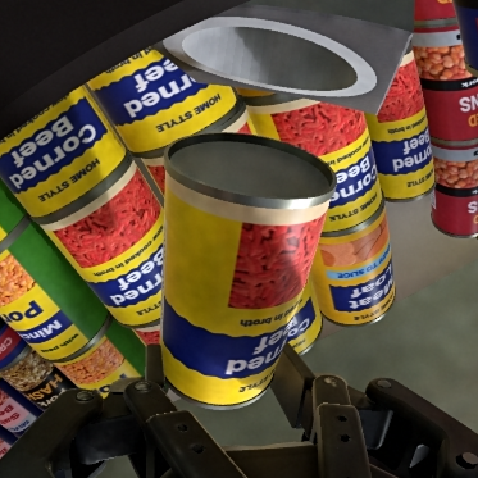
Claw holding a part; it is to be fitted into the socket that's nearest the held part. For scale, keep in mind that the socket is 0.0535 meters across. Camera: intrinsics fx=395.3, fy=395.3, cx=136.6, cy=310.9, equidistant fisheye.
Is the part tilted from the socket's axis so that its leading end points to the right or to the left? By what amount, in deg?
3 deg left
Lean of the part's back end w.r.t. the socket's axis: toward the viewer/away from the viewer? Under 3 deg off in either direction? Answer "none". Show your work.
If it were straight, the part would be seen about 86° from end-on
It's seen about 110° from end-on
Its back end leans 110 - 86 = 24° away from the viewer, so its leading end points toward the viewer
So: away
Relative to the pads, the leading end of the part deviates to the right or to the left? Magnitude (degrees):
1 deg right
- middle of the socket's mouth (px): [269, 62]
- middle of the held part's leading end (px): [251, 159]
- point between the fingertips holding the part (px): [216, 360]
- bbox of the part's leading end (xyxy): [163, 132, 337, 199]
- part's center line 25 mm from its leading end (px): [241, 228]
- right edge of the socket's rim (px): [354, 84]
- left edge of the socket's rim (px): [183, 49]
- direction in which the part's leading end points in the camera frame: [-0.01, -0.73, -0.69]
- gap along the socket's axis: 31.6 mm
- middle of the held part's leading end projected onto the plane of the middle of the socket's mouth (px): [268, 62]
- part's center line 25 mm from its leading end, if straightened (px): [235, 238]
